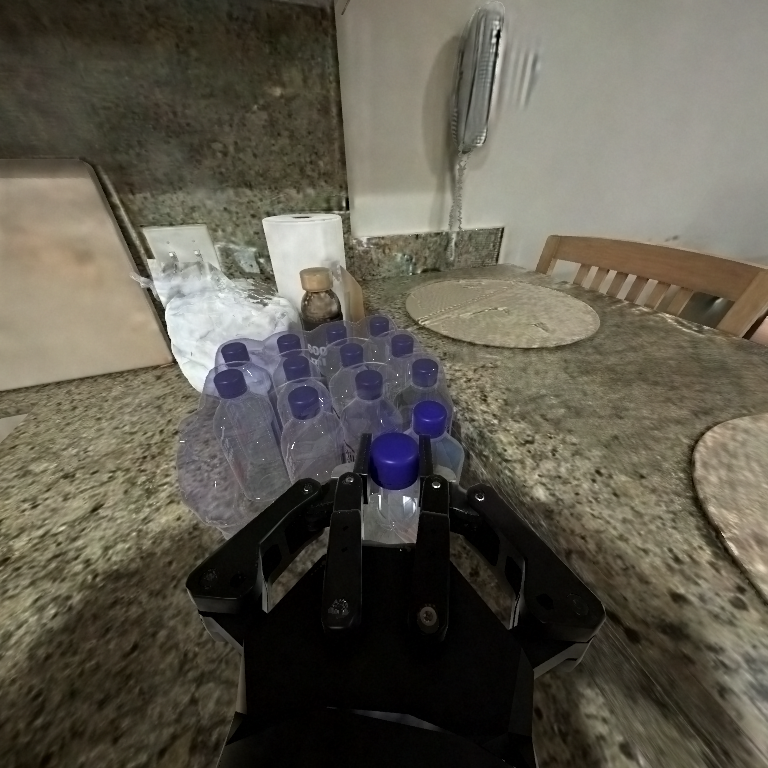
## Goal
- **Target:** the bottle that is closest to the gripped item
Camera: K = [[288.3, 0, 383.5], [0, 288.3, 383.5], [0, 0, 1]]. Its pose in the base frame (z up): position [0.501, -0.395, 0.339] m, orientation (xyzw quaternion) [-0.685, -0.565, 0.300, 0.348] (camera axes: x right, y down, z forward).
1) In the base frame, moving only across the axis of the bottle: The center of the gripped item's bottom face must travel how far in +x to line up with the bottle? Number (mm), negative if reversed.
0.6
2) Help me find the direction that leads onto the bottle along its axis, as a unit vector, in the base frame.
[0.00, 0.00, -1.00]
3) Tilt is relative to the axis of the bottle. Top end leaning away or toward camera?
away
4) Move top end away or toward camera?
toward
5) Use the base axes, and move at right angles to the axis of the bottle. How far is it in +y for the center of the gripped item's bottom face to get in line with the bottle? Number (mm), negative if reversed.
1.6
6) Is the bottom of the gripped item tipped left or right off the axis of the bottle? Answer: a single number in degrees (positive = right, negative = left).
0
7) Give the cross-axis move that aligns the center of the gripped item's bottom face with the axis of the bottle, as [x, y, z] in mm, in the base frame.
[0.6, 1.6, 0.0]
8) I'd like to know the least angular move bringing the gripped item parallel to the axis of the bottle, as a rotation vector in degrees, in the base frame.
[2, 8, 0]
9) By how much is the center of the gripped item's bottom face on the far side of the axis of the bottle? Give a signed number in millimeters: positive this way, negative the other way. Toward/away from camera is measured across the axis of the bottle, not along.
0.2
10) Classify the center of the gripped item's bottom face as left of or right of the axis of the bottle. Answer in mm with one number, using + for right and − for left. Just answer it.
-1.7
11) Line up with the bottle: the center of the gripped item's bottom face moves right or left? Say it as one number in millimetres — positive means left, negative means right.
-1.7
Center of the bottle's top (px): (396, 490)
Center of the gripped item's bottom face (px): (394, 471)
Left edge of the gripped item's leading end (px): (370, 471)
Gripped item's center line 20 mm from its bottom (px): (394, 445)
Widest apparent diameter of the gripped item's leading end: 49 px
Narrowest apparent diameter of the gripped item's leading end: 35 px
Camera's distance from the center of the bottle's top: 19.6 cm
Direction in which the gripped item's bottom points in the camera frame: [0.00, 0.89, 0.45]
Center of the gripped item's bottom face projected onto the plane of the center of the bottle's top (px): (394, 489)
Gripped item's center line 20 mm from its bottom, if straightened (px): (394, 449)
